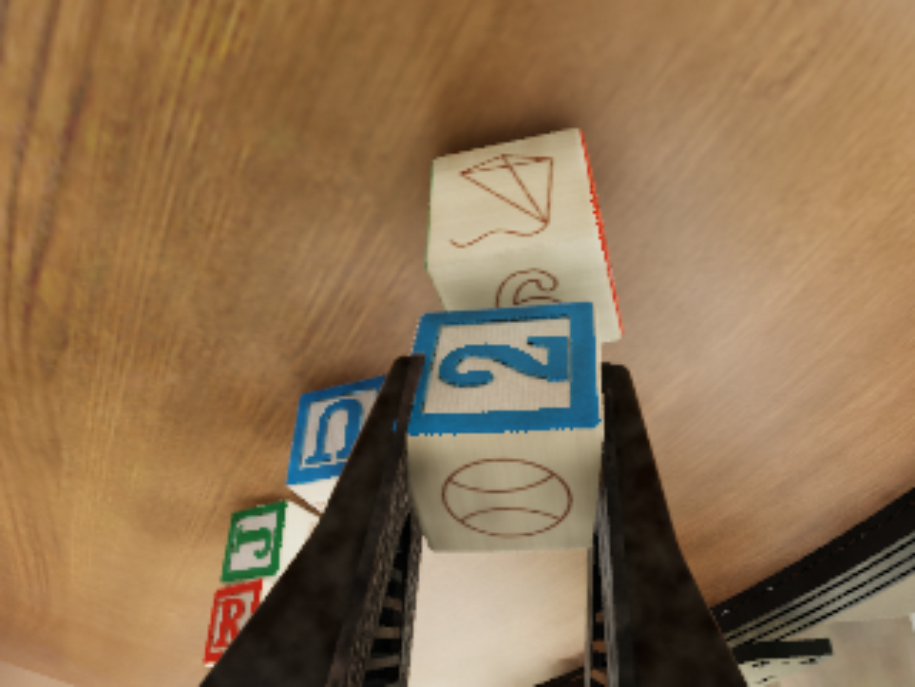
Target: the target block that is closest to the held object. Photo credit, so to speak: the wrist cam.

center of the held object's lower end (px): (517,369)
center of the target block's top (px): (530,308)
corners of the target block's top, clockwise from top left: (422,267), (601,232), (624,341), (470,369)
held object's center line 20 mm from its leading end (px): (510,451)
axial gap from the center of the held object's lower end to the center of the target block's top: 7 mm
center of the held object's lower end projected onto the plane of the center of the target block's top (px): (515,340)
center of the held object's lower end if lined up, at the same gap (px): (532,338)
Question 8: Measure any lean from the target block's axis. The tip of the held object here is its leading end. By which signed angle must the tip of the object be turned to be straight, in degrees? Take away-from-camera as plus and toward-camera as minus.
-13°
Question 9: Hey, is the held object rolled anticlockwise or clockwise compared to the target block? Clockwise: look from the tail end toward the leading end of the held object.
clockwise
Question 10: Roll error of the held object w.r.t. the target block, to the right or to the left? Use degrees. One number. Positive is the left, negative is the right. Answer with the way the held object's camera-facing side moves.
-6
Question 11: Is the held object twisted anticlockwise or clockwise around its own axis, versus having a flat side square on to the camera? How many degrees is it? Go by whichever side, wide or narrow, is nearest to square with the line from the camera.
11° anticlockwise
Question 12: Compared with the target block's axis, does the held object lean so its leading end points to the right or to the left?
right
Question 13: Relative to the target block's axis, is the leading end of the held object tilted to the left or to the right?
right
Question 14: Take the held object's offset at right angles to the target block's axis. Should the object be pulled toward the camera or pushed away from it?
pulled
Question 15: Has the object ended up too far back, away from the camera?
Yes
